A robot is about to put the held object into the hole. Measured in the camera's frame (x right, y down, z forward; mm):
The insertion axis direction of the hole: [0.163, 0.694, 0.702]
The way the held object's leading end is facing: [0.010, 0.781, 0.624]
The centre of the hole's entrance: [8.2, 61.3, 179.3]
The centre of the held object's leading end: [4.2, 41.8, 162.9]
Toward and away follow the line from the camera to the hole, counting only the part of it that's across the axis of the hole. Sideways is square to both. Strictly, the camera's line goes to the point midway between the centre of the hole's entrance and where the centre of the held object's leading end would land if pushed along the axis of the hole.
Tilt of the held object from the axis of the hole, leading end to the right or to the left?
Left
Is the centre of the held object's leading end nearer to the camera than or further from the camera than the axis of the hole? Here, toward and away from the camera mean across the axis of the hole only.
Further
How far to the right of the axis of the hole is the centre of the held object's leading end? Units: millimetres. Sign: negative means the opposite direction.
0.7
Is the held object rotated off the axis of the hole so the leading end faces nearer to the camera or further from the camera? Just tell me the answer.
Nearer
